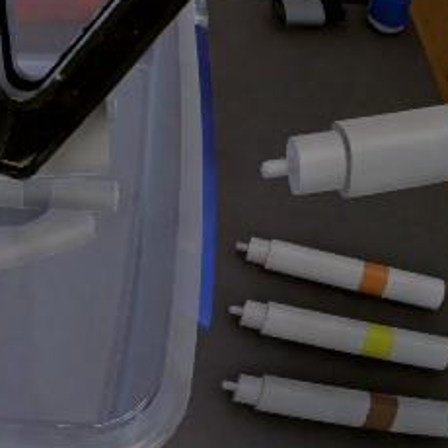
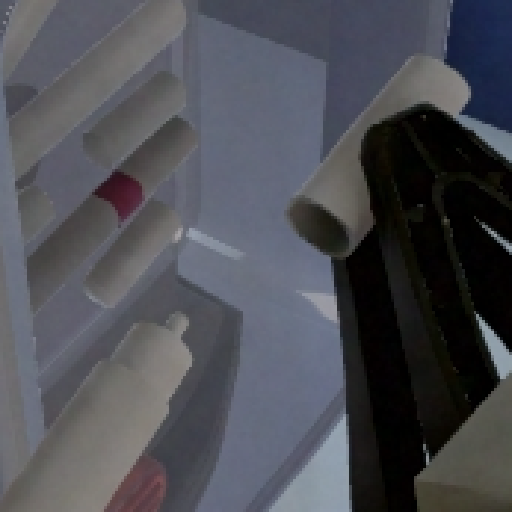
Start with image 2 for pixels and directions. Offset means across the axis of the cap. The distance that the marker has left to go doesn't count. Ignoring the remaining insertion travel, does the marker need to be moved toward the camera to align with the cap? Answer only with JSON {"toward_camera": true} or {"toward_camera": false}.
{"toward_camera": false}

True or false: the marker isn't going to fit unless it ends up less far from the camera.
False

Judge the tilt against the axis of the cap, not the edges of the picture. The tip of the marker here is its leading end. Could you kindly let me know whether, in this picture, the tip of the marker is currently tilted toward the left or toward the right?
The tip is tilted toward the left.

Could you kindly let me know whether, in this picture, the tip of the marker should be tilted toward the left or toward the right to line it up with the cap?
The tip should be tilted toward the right.

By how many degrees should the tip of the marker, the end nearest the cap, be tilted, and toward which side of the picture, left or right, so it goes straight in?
4.3° to the right

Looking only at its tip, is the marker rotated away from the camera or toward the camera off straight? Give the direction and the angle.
Away from the camera, 4.6°

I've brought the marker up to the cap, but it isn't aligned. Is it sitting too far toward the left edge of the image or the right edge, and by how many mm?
The left edge, 7.7 mm

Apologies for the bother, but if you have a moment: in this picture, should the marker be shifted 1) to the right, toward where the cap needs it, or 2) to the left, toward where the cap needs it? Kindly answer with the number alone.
1

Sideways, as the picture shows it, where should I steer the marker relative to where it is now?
Further right
